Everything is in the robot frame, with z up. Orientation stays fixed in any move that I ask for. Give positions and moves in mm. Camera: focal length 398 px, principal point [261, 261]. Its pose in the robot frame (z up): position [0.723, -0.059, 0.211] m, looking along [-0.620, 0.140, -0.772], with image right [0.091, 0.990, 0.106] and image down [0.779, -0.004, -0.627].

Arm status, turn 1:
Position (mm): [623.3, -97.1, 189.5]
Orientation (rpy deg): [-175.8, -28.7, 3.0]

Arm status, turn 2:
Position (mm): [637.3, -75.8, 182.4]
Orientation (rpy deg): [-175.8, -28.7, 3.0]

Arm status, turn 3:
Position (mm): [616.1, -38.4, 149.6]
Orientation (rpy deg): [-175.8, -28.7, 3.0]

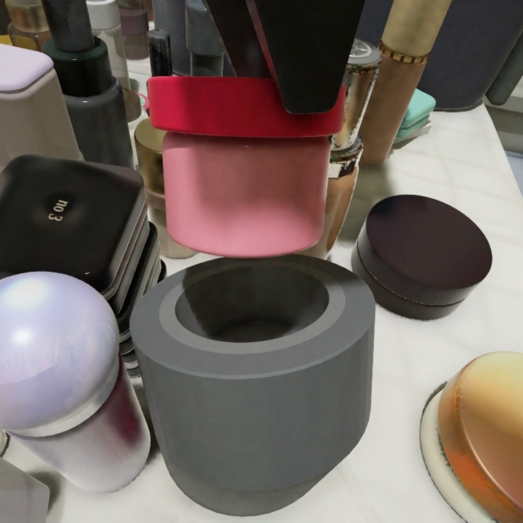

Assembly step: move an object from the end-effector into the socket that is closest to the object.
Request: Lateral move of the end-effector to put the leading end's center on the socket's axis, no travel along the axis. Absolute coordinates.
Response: [615.5, -38.3, 149.3]
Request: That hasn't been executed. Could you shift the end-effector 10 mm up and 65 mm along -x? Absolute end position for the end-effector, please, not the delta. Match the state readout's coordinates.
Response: [551.1, -38.4, 159.6]
